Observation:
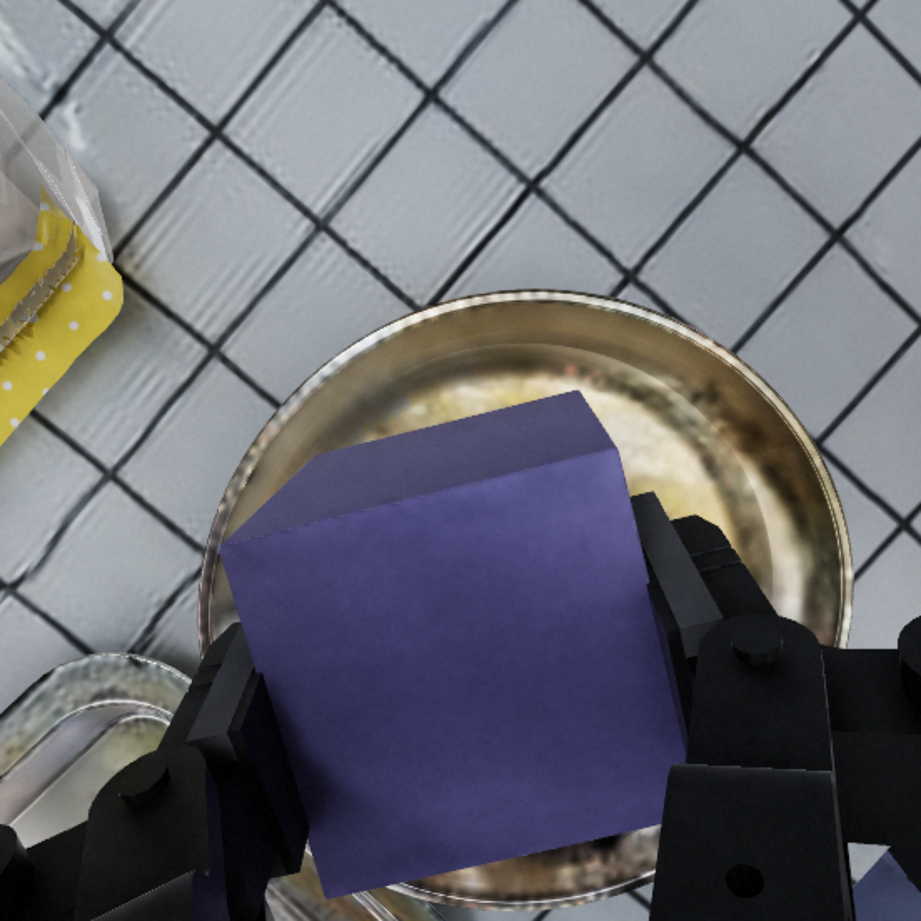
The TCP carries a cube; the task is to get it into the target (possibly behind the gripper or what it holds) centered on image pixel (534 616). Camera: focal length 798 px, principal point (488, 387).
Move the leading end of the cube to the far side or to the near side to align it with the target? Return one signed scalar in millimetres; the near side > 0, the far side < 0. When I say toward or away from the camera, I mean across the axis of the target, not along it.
-22.8
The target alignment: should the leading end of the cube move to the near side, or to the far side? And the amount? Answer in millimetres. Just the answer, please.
far side, 22.8 mm
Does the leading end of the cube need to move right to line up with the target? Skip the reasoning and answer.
yes
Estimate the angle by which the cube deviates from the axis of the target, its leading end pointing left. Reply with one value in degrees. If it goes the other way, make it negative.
-3
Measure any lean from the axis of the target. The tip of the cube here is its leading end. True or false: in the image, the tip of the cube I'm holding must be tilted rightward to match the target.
False
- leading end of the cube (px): (478, 548)
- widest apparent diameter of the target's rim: 624 px
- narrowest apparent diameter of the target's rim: 581 px
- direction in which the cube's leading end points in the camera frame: [0.01, -0.14, 0.99]
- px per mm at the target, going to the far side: 4.4
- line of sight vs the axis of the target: 23°
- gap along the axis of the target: 17.5 mm
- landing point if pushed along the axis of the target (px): (476, 522)
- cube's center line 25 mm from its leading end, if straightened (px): (482, 599)
